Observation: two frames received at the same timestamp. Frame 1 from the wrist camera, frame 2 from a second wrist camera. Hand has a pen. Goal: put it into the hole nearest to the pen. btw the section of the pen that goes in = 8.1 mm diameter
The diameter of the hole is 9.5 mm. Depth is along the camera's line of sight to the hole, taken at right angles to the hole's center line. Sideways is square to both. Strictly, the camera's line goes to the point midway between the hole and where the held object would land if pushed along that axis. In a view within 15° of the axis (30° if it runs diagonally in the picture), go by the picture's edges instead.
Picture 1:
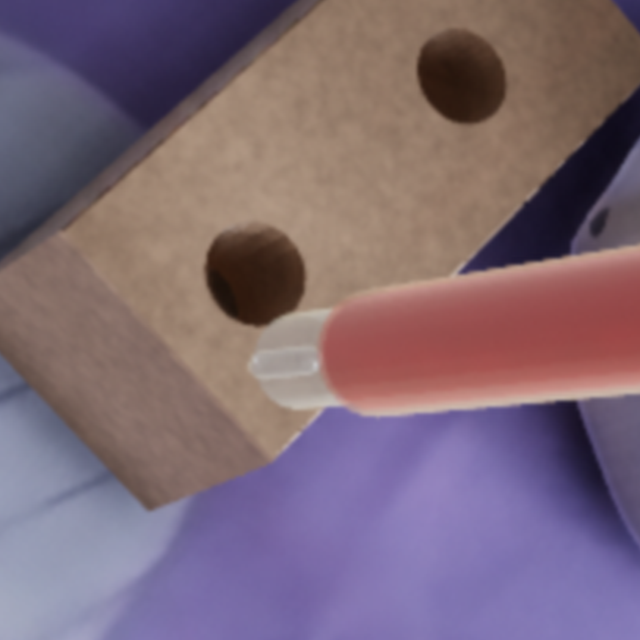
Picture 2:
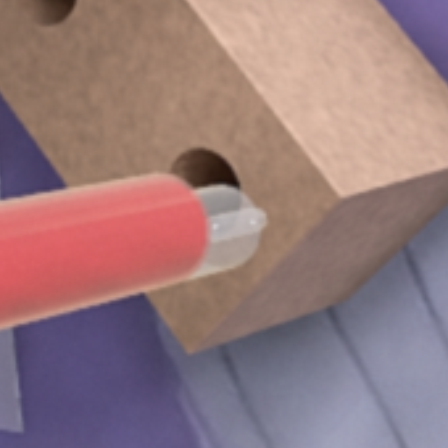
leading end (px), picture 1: (256,366)
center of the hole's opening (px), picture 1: (255,273)
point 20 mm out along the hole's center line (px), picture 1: (351,221)
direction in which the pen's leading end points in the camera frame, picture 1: [-0.63, 0.10, 0.77]
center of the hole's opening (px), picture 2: (203,193)
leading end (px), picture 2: (260,218)
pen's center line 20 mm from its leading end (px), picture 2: (155,242)
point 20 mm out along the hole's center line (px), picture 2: (76,227)
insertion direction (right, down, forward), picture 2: [0.72, -0.17, 0.67]
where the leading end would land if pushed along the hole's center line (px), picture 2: (275,213)
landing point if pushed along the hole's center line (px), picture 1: (245,371)
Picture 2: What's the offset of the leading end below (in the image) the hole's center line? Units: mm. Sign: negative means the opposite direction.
3.9
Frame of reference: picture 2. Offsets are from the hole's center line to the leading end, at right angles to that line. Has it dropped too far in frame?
Yes
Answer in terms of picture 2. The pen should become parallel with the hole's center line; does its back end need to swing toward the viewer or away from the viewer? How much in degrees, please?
8.1° away
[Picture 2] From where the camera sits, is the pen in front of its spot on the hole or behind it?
in front
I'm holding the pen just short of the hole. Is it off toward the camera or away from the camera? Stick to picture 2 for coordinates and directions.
It's off toward the camera.
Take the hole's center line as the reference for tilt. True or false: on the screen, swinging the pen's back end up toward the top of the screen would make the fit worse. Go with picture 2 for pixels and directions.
True
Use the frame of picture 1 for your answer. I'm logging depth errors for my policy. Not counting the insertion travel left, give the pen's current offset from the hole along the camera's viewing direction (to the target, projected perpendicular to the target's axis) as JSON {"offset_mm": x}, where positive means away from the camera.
{"offset_mm": -5.3}
